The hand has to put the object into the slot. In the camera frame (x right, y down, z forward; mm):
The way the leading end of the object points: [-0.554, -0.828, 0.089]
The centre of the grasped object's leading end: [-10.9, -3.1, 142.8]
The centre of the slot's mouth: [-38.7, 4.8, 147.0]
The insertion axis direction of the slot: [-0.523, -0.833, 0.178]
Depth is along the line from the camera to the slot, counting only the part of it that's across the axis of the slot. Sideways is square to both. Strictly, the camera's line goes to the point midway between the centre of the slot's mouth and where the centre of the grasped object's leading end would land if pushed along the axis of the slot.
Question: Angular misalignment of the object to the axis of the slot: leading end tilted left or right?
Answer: Left

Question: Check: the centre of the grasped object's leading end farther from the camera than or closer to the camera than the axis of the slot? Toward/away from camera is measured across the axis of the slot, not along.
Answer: Closer

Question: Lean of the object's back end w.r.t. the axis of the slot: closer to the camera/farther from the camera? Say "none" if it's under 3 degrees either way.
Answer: Farther

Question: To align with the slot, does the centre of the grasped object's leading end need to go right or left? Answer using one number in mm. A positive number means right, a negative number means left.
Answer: -27
